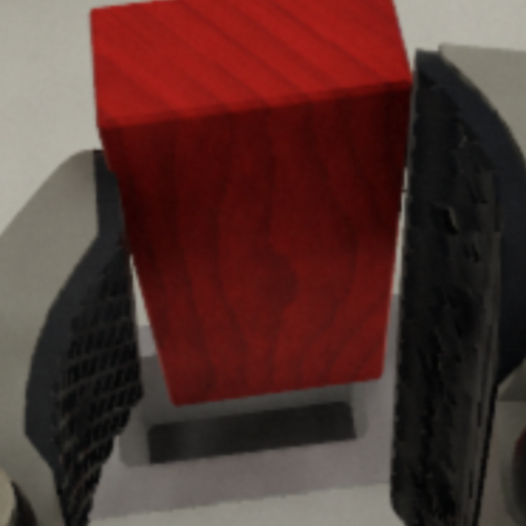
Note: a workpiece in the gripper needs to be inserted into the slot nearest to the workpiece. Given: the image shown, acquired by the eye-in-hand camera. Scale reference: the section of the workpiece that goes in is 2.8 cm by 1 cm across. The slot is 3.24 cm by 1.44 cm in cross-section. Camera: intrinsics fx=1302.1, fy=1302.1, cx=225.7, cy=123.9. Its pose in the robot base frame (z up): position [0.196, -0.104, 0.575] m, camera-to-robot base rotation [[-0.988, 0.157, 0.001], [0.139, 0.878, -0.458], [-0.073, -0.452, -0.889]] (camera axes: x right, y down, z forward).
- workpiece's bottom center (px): (275, 377)
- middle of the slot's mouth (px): (239, 398)
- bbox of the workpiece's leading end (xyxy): [167, 345, 384, 410]
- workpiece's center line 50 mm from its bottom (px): (256, 158)
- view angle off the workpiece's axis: 26 degrees
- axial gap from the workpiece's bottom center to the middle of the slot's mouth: 0.9 mm
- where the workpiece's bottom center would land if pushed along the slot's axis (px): (275, 379)

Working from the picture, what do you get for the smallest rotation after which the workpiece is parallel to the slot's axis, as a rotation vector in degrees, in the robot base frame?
[-10, 2, 0]

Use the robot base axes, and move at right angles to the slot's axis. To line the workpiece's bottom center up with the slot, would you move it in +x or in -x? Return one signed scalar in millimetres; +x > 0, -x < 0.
5.1

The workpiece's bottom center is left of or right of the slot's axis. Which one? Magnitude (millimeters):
right, 5.2 mm

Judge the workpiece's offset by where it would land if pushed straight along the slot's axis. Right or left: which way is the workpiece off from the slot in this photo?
It's off to the right.

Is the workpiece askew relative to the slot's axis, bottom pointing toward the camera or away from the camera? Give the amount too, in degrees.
toward, 9 degrees

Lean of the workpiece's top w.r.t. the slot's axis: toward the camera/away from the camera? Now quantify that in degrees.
away, 9 degrees

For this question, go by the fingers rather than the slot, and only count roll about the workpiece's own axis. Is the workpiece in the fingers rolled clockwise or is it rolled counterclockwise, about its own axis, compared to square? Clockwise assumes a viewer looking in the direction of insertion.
counterclockwise

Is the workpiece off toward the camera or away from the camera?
away from the camera

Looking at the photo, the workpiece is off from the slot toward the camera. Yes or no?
No

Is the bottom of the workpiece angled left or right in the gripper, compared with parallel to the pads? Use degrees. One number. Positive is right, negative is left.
1
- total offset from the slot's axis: 5.4 mm
